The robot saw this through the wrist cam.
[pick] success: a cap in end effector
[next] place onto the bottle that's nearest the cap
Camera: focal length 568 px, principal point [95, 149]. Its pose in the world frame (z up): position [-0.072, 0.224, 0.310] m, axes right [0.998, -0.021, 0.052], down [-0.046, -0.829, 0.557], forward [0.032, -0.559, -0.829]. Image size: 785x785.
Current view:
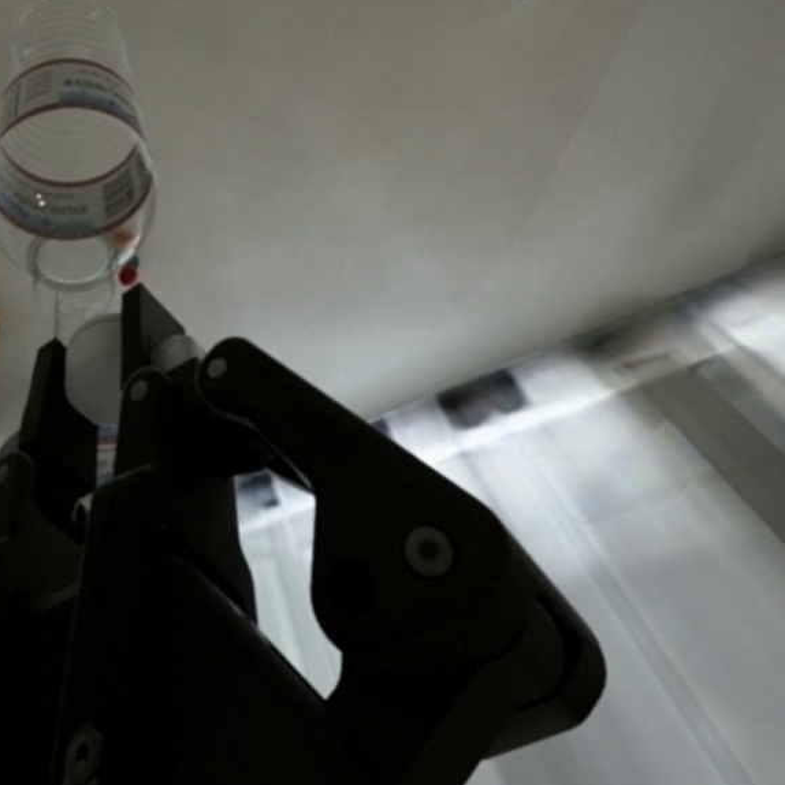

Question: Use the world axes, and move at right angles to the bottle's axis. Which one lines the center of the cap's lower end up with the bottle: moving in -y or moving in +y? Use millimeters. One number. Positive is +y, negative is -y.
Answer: 12
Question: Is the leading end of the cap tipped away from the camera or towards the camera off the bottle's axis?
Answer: Away
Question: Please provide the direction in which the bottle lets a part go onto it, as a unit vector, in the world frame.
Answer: [0.00, 0.00, -1.00]
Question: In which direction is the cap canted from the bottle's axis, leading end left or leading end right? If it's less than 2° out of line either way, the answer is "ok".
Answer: Right
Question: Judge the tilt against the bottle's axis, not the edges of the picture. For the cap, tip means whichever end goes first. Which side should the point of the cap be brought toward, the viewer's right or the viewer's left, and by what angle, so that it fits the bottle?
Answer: The viewer's left, 3°
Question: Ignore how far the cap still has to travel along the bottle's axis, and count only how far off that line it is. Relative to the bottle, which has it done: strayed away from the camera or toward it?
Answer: away
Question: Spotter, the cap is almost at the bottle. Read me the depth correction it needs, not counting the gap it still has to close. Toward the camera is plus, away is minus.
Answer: +12 mm
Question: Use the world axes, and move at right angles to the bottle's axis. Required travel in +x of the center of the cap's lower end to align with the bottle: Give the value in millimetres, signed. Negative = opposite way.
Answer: -11
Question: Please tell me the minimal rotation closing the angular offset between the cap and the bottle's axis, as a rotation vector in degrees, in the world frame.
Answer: [11, 3, 0]
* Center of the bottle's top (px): [73, 261]
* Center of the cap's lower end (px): [114, 352]
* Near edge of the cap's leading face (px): [113, 312]
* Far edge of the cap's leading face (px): [115, 388]
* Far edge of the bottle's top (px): [75, 293]
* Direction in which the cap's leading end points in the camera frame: [0.01, -0.39, 0.92]
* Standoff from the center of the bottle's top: 26 mm
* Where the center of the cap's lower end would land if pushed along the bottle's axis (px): [108, 285]
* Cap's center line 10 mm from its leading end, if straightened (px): [117, 382]
